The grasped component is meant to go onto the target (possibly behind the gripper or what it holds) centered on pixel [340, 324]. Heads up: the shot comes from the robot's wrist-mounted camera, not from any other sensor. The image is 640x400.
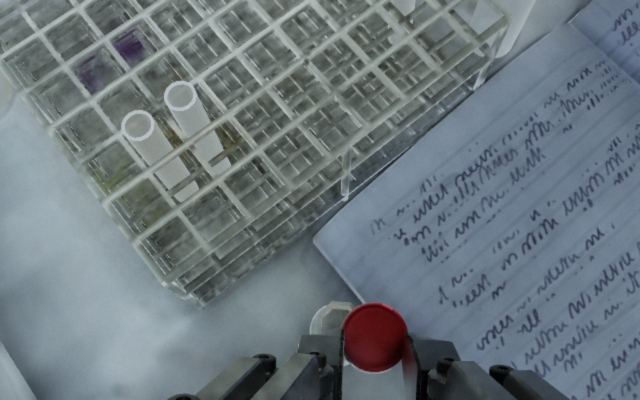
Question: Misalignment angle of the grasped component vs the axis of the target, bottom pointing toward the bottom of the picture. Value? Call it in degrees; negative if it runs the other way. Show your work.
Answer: Bottom at (372, 340)
10 mm back along its center line: (373, 337)
If it were straight, that would be at (374, 337)
The difference has a component of 0.1 px toward the top of the picture
At about 3.04 px/mm, that's 0.1 / 3.04 = 0.0 mm
Its back end leans asin(0.0 / 10) = 0° that way
So: 0
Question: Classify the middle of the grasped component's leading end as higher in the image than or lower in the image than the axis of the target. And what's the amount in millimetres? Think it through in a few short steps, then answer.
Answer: Bottom at (372, 340), target at (340, 324)
Gap along the axis ≈ 7.2 mm
Pushed straight on, it lands at (371, 342)
Its miss has a component of 17.8 px toward the bottom of the picture
Scale that way ≈ 2.81 px/mm
Offset = 17.8 / 2.81 = 6.3 mm
So: Lower, 6.3 mm
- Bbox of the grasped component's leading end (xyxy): [340, 307, 405, 374]
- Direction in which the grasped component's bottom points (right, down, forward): [0.05, 0.30, 0.95]
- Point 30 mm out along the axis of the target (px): (341, 313)
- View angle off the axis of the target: 7°
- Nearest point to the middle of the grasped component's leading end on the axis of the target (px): (340, 322)
